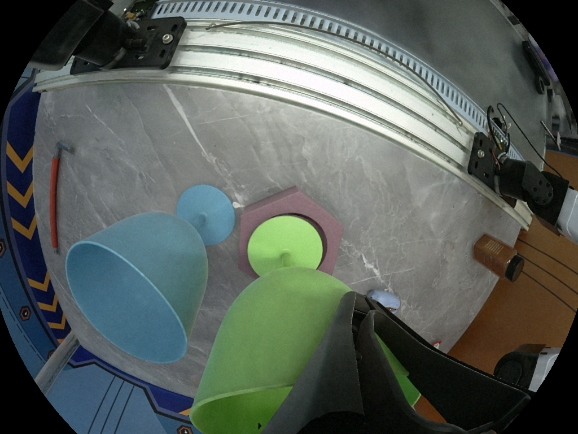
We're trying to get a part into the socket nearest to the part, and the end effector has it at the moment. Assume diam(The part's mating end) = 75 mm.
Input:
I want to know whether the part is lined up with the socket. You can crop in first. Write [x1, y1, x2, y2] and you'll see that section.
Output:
[120, 144, 410, 434]
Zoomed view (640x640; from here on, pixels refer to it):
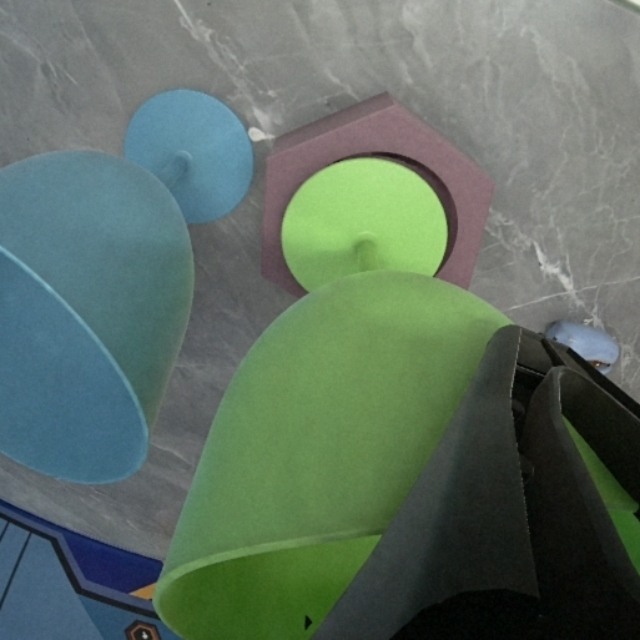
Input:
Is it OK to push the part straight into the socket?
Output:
Not yet. Swing the part's rear end 4° to the far side, pivoting on its leading end. Move the part 4.9 mm right. Then guide it straight in.
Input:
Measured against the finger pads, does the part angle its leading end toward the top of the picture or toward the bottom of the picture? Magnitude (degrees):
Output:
0°
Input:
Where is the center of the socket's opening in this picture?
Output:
[374, 232]
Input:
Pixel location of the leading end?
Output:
[364, 238]
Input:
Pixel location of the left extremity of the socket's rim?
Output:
[291, 242]
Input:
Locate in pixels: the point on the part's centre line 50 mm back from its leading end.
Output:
[372, 294]
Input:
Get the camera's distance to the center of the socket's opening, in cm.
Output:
21.4 cm
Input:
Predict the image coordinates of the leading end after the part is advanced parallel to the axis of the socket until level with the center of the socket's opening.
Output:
[364, 232]
